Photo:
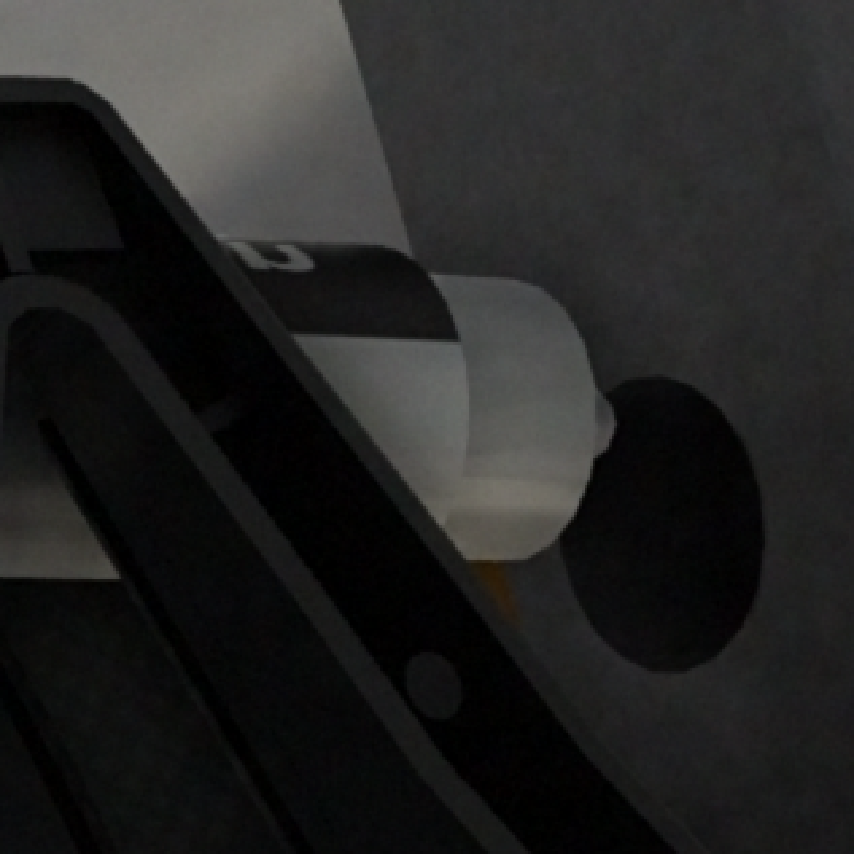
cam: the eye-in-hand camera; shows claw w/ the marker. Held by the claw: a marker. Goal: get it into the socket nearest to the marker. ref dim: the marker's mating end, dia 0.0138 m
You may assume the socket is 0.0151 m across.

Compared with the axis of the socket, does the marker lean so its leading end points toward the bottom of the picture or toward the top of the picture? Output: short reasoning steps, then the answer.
Leading end at x=605, y=423
30 mm back along its center line: x=76, y=402
If it were straight, that would be at x=85, y=434
The difference has a component of 32.7 px toward the top of the picture
At about 21.82 px/mm, that's 32.7 / 21.82 = 1.5 mm
Its rear end leans asin(1.5 / 30) = 3° that way, so its leading end points toward the bottom of the picture
Answer: down
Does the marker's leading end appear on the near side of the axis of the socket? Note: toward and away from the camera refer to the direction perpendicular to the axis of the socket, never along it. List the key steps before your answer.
Leading end at x=605, y=423, socket at x=655, y=523
Gap along the axis ≈ 4.3 mm
Pushed straight in, it lands at x=671, y=422
Its miss has a component of 21.6 px to the near side
Scale that way ≈ 13.61 px/mm
Offset = 21.6 / 13.61 = 1.6 mm
Answer: yes
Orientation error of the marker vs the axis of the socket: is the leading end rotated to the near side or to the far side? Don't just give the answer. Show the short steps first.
Leading end at x=605, y=423
30 mm back along its center line: x=76, y=402
If it were straight, that would be at x=85, y=434
The difference has a component of 8.9 px to the far side
At about 10.87 px/mm, that's 8.9 / 10.87 = 0.8 mm
Its rear end leans asin(0.8 / 30) = 2° that way, so its leading end points to the near side
Answer: near side
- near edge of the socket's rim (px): x=764, y=523
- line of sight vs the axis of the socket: 49°
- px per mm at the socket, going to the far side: 13.5
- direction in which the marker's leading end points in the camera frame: [0.92, 0.06, 0.38]
